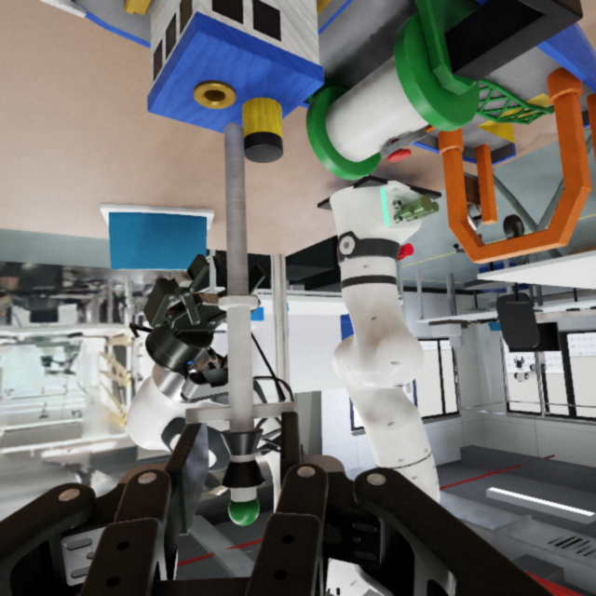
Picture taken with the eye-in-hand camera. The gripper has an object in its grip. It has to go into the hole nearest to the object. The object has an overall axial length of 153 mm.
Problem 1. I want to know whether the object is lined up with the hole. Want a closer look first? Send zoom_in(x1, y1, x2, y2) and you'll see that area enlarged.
zoom_in(170, 70, 300, 200)
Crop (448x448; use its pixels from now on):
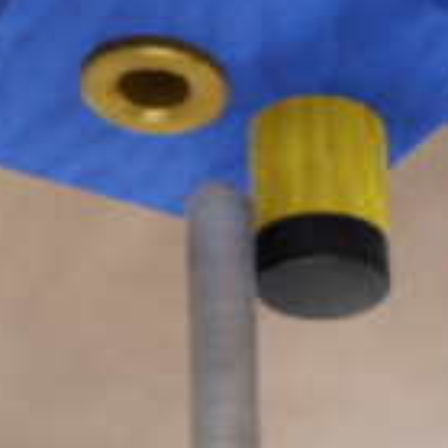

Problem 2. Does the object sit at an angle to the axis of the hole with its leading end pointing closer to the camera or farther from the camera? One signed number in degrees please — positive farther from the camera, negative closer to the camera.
2

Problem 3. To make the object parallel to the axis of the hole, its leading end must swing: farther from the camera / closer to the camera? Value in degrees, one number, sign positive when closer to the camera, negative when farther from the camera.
2
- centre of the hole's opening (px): (154, 95)
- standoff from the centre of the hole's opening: 0.98 cm
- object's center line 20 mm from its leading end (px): (223, 347)

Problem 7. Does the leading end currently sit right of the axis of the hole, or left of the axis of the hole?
right

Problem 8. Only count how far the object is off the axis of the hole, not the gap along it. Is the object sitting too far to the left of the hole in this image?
No
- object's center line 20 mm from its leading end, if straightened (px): (222, 350)
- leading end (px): (218, 191)
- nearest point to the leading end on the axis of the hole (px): (155, 173)

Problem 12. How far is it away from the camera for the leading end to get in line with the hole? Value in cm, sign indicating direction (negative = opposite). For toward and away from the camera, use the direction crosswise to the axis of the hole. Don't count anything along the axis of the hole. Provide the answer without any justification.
-0.34

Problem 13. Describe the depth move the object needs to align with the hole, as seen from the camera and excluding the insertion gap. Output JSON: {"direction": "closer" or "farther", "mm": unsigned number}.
{"direction": "closer", "mm": 3.4}
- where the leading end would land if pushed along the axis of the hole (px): (216, 115)
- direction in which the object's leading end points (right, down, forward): [-0.05, -0.98, 0.17]
